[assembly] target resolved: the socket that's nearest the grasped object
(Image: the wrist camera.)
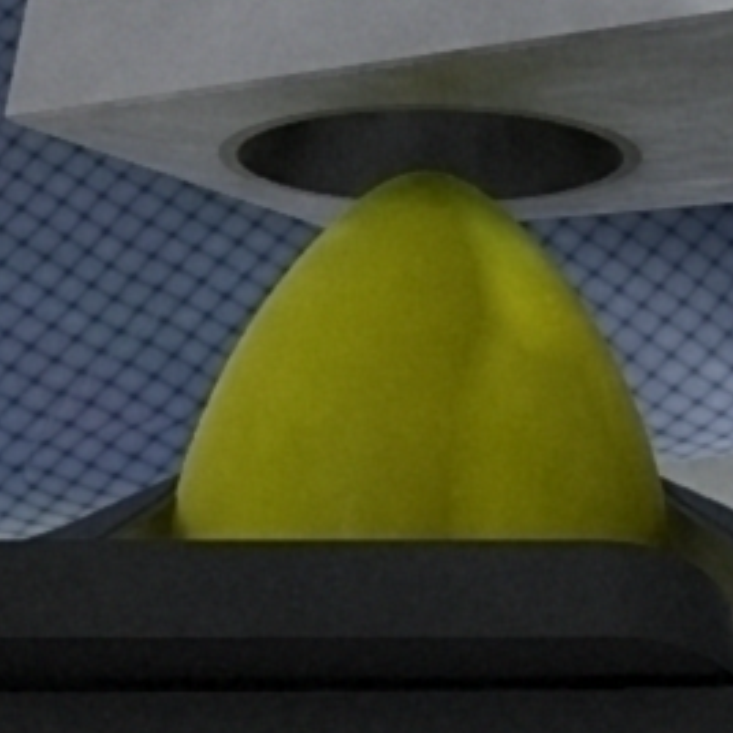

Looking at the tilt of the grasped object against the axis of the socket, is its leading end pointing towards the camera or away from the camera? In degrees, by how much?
10° away
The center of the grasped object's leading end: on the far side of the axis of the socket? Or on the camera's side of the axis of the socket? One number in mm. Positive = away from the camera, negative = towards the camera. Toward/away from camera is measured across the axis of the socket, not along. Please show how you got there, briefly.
Leading end at x=427, y=178, socket at x=430, y=162
Gap along the axis ≈ 2.8 mm
Pushed straight in, it lands at x=427, y=156
Its miss has a component of 6.4 px towards the camera
Scale that way ≈ 1.76 px/mm
Offset = 6.4 / 1.76 = 3.6 mm
Final answer: -3.6
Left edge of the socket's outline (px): x=237, y=160
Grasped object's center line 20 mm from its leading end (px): x=423, y=335
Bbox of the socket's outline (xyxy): [236, 110, 623, 202]
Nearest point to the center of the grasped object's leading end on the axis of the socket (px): x=430, y=184
